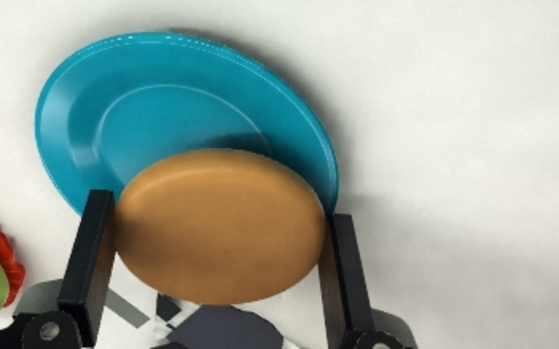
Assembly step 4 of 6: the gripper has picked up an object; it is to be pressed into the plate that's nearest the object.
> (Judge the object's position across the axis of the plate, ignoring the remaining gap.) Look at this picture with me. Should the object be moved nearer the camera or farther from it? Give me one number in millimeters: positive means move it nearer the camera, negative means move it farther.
+6.8 mm
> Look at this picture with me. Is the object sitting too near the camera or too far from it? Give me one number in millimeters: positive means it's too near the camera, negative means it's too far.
-6.8 mm
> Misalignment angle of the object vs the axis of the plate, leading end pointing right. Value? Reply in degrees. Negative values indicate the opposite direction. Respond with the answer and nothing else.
-11.5
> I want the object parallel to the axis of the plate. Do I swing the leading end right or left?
right
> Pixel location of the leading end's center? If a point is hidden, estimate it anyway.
[219, 221]
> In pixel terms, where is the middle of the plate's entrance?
[177, 173]
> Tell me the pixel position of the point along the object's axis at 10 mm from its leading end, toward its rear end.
[218, 246]
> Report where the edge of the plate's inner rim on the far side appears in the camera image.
[153, 253]
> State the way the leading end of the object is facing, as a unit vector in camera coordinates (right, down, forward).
[0.02, -0.59, 0.81]
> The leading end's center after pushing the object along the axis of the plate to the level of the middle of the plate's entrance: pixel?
[224, 205]
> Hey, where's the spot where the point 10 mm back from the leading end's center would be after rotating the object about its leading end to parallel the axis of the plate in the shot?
[211, 246]
